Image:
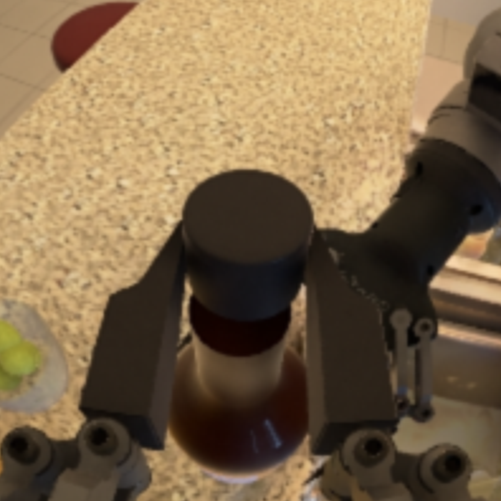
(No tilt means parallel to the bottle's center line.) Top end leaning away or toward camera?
away

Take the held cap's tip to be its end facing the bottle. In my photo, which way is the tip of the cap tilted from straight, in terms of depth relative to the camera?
Toward the camera

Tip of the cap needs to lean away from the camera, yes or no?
Yes

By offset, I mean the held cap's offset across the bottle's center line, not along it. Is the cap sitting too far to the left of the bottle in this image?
No

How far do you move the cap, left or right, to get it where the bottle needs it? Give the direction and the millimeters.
1 mm left

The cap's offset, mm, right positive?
1 mm

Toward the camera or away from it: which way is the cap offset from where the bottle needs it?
Away

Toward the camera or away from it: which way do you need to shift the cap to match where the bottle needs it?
Toward
